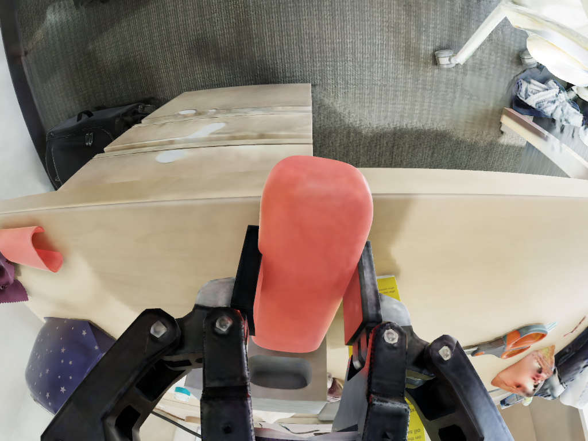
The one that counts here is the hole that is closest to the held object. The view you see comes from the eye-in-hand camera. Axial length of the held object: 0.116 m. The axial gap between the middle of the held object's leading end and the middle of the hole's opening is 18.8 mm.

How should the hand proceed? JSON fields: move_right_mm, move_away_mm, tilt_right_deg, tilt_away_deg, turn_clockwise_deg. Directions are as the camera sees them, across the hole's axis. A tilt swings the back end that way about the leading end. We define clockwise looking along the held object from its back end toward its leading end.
{"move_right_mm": -4.3, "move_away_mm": -17.9, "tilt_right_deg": -4, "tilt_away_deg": 3, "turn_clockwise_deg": 0}
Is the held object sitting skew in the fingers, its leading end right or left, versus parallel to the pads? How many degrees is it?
0 degrees
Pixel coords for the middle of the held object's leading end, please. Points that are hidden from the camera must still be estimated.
(286, 335)
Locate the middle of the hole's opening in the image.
(278, 372)
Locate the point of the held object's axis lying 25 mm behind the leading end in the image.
(290, 317)
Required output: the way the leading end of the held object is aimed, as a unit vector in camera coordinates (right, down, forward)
[-0.12, 0.73, 0.67]
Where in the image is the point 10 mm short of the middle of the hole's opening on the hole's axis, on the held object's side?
(278, 367)
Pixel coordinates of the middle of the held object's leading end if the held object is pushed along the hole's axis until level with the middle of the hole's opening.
(285, 347)
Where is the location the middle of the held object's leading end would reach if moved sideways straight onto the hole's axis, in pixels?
(278, 362)
